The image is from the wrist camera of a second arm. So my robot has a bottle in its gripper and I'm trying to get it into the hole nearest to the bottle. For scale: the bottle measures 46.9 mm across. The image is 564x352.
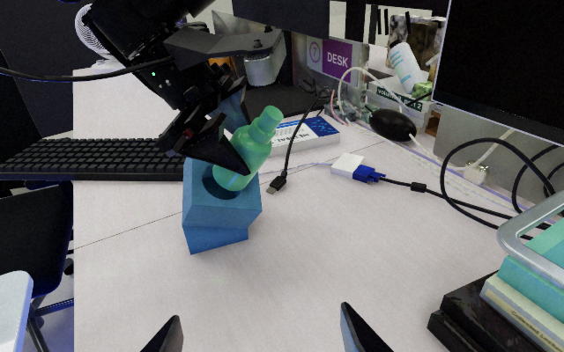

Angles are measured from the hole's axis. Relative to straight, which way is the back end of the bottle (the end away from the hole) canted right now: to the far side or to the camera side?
Far side
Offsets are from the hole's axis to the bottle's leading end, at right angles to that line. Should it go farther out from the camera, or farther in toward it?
Farther in toward the camera, 7 mm.
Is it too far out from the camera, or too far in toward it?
Too far out from the camera, 7 mm.
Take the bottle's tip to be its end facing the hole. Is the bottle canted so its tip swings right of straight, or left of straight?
Left
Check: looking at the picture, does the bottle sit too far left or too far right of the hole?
Too far right
